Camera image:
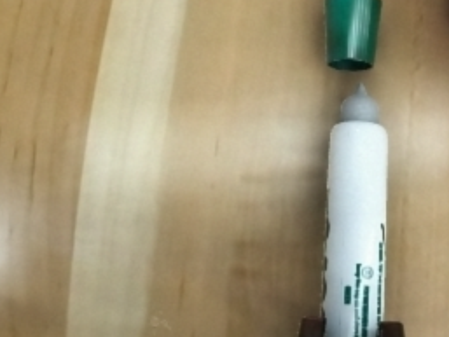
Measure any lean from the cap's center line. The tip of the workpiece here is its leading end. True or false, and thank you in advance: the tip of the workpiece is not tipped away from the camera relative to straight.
False
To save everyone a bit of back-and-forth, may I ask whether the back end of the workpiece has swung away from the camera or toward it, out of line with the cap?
Toward
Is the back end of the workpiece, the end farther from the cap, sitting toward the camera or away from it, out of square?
Toward the camera
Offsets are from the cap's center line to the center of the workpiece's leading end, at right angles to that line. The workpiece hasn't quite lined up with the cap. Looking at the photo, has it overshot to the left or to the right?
It has overshot to the right.
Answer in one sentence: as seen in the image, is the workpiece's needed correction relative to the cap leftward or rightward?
Its needed correction is leftward.
